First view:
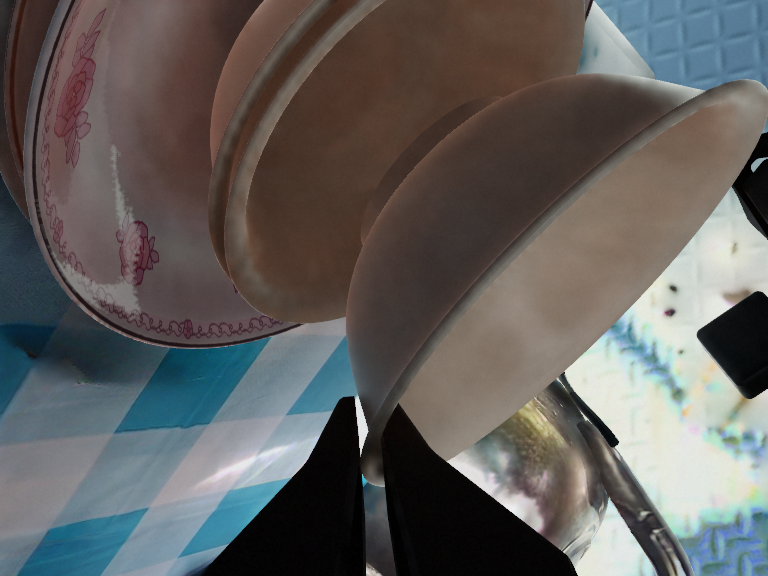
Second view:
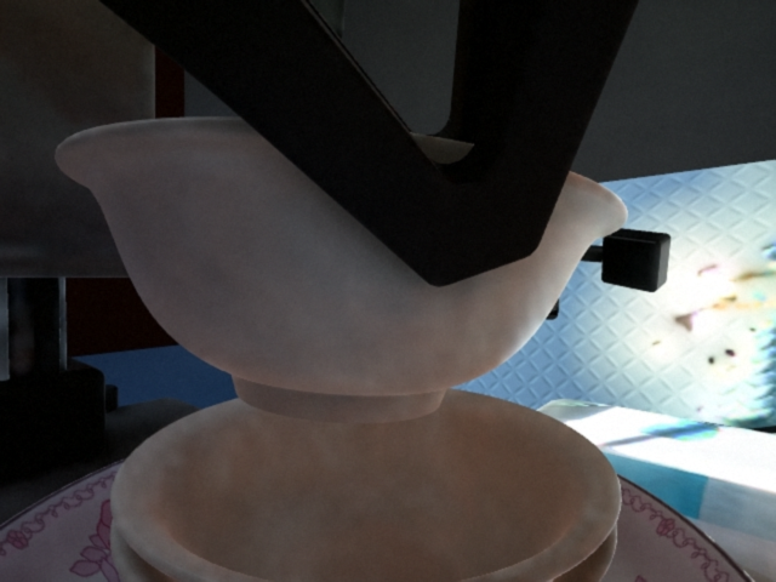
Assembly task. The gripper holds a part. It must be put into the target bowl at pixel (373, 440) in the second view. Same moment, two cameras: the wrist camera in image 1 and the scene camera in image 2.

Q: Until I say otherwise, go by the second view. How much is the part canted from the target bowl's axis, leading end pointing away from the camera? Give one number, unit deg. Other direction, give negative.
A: -1
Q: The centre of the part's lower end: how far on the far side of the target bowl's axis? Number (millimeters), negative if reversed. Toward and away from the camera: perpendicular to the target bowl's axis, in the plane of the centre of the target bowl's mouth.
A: -6.8
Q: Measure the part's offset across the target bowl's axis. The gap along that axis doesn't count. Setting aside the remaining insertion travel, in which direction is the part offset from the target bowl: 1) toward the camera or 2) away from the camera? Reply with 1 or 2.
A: 1
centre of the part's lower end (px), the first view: [440, 180]
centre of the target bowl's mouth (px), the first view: [418, 158]
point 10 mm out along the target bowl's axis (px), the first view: [444, 181]
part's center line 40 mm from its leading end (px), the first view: [560, 296]
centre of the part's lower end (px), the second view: [340, 391]
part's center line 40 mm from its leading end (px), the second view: [354, 226]
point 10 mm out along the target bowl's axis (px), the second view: [373, 401]
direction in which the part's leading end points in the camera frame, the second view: [-0.09, 1.00, 0.01]
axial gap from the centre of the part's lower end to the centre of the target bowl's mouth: 14.7 mm
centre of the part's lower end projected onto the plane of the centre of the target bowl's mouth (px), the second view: [340, 451]
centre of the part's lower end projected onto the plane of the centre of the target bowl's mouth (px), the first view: [400, 145]
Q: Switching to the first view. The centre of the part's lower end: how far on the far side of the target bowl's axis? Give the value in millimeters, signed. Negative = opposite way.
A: -10.7
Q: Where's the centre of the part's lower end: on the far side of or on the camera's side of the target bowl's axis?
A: camera's side
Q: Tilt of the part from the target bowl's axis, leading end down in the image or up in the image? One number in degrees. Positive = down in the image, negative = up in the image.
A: -2
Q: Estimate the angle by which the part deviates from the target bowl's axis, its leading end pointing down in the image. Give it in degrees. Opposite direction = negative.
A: -2
